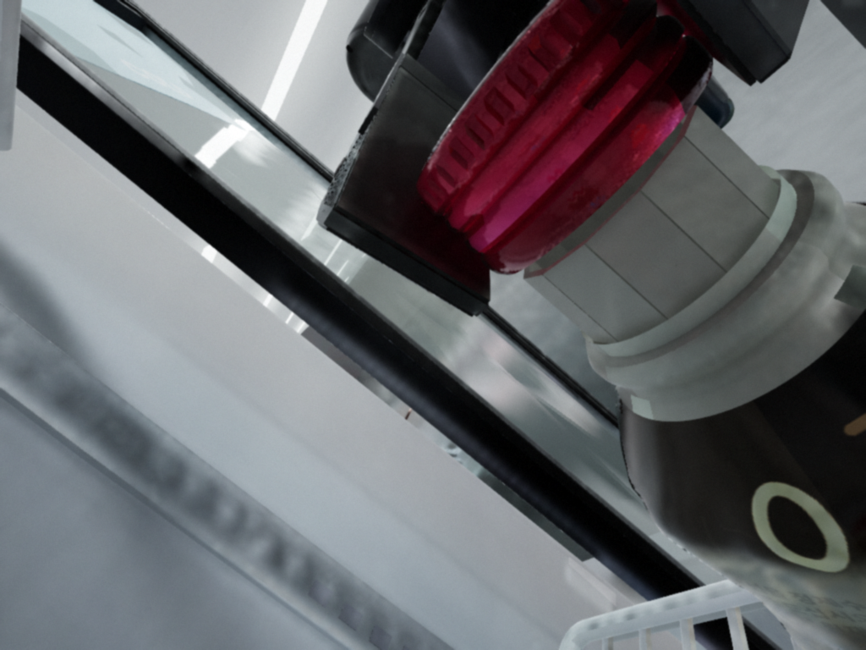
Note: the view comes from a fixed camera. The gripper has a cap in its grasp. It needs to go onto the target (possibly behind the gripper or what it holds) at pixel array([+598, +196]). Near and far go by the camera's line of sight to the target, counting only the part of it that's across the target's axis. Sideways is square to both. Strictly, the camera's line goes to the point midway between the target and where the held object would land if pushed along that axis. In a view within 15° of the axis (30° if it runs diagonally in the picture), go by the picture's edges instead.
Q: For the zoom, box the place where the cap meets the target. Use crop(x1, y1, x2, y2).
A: crop(330, 0, 810, 480)
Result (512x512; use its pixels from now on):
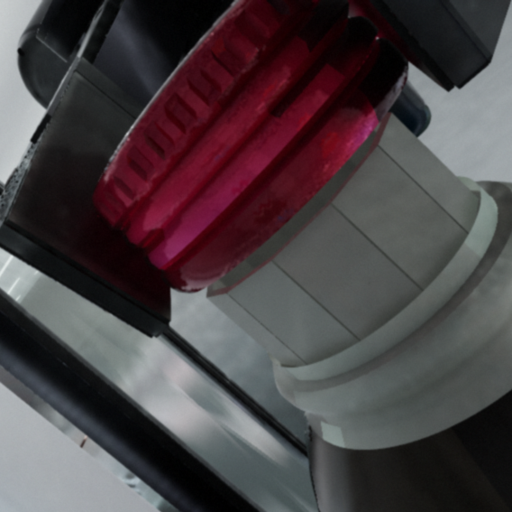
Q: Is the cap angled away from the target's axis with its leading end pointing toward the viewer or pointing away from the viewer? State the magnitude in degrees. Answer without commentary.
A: 1° toward
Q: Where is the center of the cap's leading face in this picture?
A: (281, 193)
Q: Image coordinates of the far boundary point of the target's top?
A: (273, 196)
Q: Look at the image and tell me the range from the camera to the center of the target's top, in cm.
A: 7.8 cm
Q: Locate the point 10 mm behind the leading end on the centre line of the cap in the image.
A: (228, 141)
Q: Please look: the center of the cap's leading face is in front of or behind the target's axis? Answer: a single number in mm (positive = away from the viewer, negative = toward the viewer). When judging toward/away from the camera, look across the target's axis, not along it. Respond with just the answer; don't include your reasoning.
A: -3.8
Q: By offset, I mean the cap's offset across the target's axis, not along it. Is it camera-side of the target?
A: Yes.
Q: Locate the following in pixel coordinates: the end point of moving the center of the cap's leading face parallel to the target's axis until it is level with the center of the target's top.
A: (296, 206)
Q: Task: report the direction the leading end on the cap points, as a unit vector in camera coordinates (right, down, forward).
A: [0.74, 0.66, 0.10]
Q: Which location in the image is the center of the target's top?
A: (285, 209)
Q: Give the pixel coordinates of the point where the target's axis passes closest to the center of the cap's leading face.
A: (272, 197)
